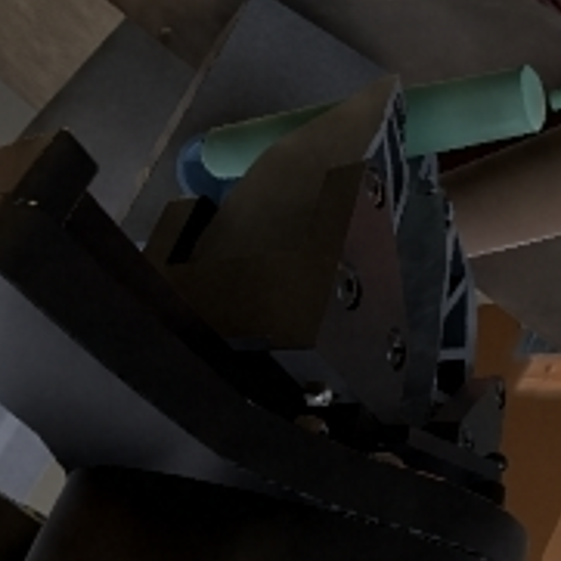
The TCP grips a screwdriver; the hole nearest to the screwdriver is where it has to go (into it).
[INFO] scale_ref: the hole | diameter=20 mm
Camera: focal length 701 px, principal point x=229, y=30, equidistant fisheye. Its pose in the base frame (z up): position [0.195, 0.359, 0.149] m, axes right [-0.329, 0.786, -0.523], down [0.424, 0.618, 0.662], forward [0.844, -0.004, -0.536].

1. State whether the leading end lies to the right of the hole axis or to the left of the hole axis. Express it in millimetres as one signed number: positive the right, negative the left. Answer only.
-4.3
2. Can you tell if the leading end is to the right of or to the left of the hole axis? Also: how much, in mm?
Left, 4.3 mm
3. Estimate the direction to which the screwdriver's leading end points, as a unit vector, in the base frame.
[0.87, -0.45, 0.21]
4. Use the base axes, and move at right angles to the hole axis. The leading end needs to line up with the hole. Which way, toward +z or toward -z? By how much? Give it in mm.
-z, 0.3 mm
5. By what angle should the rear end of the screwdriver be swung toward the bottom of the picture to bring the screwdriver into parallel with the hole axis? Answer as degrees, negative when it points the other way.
-4
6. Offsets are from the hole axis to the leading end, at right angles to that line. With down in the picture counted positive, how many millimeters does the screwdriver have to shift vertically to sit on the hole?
2.4 mm
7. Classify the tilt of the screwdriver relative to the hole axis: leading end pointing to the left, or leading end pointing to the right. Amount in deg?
Left, 30°
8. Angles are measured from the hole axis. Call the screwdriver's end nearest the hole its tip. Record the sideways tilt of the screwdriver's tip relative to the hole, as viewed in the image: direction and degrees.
Left, 30°
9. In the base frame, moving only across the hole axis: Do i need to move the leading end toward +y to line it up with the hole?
Yes
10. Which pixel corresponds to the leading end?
x=210, y=154
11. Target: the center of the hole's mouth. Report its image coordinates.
x=216, y=170
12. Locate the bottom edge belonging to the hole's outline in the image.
x=216, y=204
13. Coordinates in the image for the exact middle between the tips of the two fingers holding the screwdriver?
x=404, y=105
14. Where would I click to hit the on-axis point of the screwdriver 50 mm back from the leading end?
x=366, y=128
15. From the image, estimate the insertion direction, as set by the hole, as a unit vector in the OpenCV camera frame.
[-0.33, 0.42, 0.84]
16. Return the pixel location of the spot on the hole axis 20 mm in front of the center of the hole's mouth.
x=240, y=152
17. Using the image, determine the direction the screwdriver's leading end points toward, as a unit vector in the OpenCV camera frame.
[-0.75, 0.23, 0.62]
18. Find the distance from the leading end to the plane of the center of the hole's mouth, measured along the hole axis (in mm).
7.8 mm
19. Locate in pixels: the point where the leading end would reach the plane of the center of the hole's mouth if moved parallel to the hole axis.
x=202, y=161
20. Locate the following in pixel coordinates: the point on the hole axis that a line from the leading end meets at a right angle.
x=225, y=164
